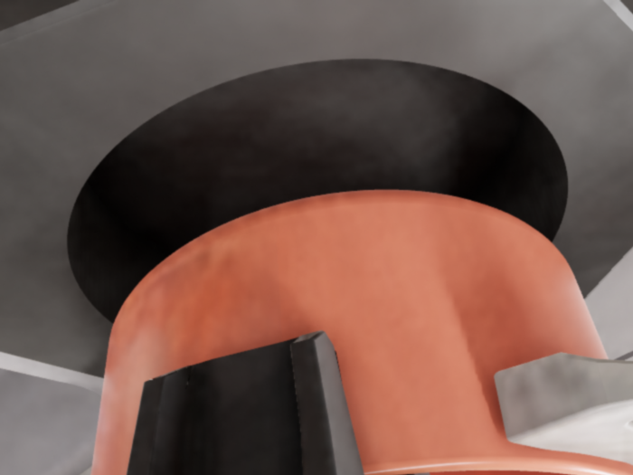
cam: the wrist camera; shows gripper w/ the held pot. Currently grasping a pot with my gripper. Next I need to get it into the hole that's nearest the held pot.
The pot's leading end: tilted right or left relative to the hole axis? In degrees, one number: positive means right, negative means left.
+1
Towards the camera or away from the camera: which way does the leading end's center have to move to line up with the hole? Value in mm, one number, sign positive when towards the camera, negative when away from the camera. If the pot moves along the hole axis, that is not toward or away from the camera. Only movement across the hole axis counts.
+10
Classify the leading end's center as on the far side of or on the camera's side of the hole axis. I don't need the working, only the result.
far side
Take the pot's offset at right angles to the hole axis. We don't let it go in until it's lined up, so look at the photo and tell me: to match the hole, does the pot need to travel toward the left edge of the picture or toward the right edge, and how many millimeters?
Toward the left edge, 1 mm
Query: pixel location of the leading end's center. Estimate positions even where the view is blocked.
(338, 324)
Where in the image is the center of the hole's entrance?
(318, 253)
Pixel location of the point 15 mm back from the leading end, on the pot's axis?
(349, 401)
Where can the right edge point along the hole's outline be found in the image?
(564, 213)
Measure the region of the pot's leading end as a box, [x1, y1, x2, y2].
[122, 181, 557, 414]
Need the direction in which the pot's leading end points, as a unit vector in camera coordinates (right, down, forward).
[-0.09, -0.87, 0.48]
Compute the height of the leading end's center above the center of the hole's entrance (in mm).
9 mm
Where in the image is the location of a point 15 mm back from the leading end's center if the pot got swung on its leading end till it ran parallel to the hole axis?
(350, 401)
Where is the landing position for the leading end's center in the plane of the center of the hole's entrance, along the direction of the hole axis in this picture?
(332, 284)
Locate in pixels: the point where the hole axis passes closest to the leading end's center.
(325, 295)
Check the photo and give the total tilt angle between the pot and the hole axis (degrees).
1 degree
